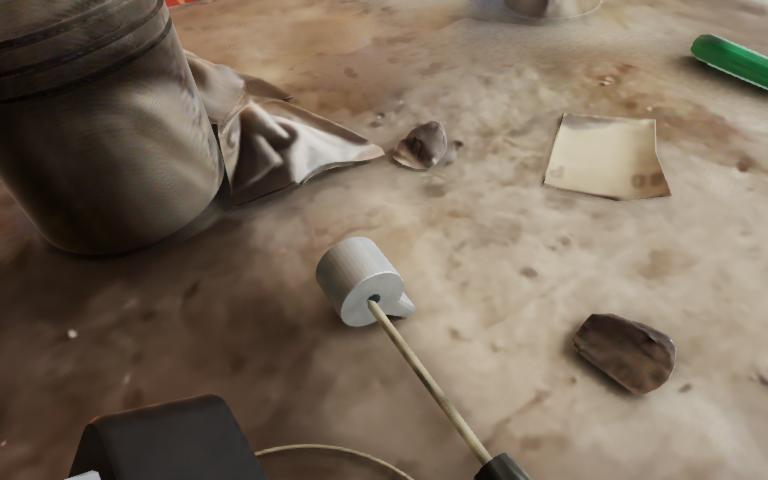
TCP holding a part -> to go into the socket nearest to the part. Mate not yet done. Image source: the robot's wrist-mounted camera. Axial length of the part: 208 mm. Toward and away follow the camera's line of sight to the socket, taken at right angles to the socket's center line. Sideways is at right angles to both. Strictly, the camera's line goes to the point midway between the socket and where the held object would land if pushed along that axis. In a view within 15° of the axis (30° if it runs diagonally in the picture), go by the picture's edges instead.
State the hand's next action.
Move the part 2 mm right and 6 mm to the far side. Then guide it straight in.
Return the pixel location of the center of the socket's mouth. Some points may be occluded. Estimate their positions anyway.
x=373, y=300
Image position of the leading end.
x=368, y=300
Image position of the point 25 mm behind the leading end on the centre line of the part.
x=399, y=343
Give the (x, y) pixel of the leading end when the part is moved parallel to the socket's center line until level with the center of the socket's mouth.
x=364, y=295
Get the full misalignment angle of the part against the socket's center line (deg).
1°
